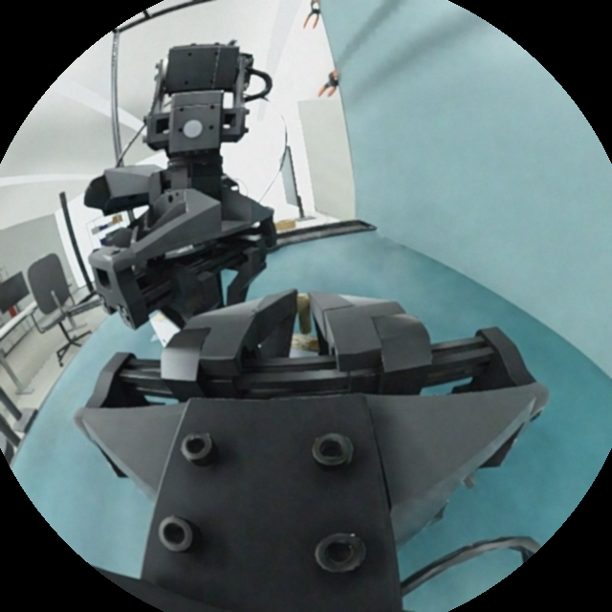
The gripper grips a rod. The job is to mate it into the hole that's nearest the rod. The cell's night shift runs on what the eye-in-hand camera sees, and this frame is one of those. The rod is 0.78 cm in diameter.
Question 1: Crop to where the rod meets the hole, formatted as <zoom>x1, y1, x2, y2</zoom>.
<zoom>250, 260, 350, 360</zoom>
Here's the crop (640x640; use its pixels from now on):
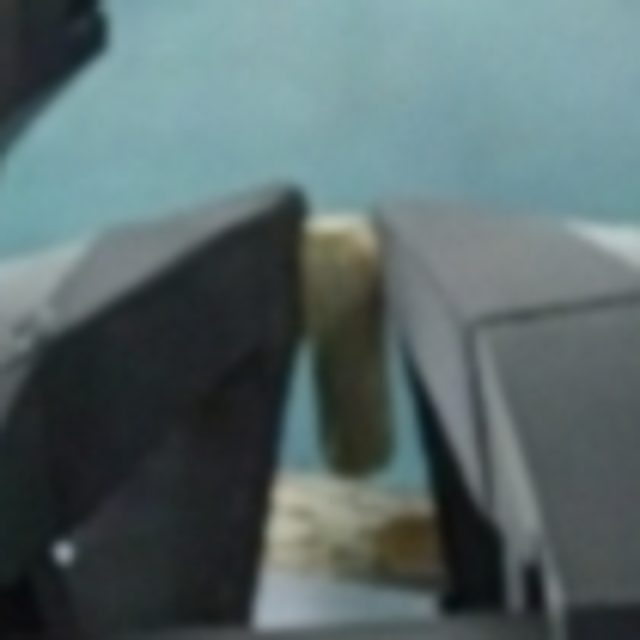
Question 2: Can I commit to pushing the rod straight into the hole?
No. Swing the rod's rear end 5° to the left and 17° nearer to the camera, pivoting on its leading end. Move the rod 3.8 mm to the right and 3.1 mm nearer to the camera. Then guide it straight in.
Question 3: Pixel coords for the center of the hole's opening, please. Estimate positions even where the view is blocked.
(410, 539)
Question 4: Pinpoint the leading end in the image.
(360, 471)
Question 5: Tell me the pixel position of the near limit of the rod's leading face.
(362, 482)
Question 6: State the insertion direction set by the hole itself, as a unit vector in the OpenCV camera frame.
[0.15, 0.86, 0.48]
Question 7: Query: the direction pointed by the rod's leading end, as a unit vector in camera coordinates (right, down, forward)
[0.09, 0.98, 0.20]
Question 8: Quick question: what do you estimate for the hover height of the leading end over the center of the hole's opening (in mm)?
7.1 mm
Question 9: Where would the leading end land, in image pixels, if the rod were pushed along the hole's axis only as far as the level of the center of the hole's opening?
(370, 526)
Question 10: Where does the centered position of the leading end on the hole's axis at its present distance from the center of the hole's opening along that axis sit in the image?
(401, 482)
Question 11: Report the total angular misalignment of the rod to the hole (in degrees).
18°
